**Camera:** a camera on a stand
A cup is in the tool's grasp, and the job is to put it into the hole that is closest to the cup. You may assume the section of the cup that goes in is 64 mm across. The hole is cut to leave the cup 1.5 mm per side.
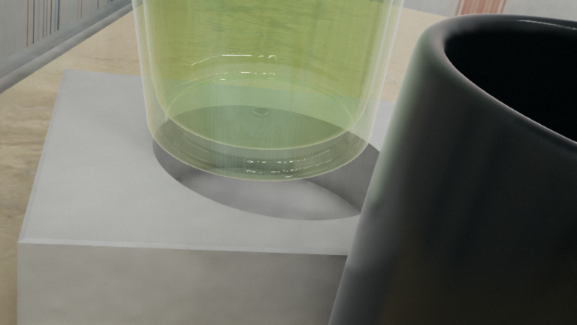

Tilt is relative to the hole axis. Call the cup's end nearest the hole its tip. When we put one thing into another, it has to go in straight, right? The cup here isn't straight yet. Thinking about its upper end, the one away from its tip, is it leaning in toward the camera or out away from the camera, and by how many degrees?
In toward the camera, 6 degrees.
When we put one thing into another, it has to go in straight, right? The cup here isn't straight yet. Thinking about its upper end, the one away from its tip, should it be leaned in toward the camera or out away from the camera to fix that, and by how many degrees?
Out away from the camera, 6 degrees.
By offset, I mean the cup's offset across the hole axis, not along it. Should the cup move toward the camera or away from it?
toward
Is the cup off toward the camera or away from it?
away
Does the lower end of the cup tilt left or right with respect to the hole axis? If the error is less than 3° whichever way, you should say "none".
Right
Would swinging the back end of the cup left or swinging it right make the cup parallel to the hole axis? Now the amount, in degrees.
6° right
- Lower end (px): (260, 122)
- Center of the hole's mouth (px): (276, 154)
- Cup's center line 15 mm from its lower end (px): (263, 72)
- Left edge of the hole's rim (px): (155, 132)
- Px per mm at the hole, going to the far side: 1.6
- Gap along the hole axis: 7.2 mm
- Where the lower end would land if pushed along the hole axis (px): (256, 145)
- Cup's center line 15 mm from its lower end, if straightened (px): (269, 70)
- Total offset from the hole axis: 6.8 mm
